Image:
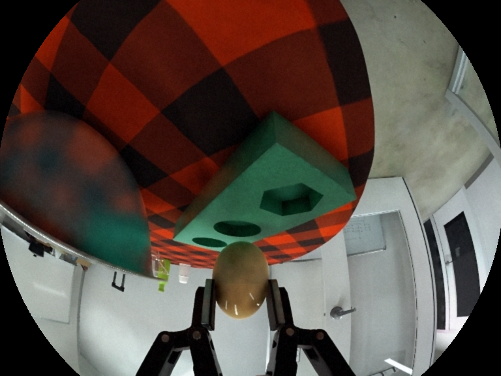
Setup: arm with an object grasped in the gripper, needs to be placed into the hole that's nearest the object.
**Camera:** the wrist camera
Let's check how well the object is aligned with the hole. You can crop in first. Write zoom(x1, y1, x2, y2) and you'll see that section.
zoom(170, 190, 320, 340)
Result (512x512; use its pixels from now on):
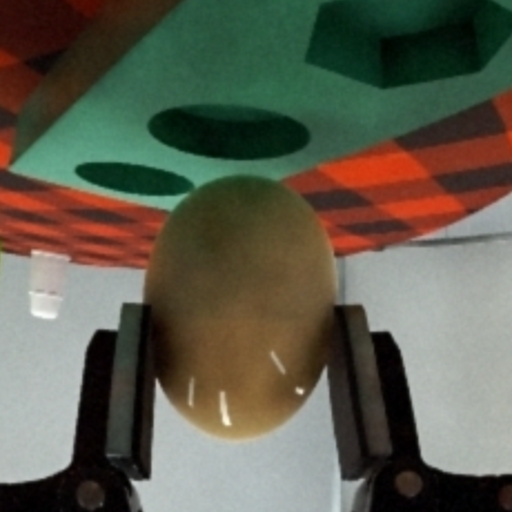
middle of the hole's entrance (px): [228, 135]
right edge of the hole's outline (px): [310, 140]
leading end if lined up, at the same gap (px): [226, 173]
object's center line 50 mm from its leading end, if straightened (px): [238, 386]
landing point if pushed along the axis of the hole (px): [251, 136]

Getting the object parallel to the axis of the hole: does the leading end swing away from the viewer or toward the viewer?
away

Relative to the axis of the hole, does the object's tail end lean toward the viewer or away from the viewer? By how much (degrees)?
away, 12.2 degrees
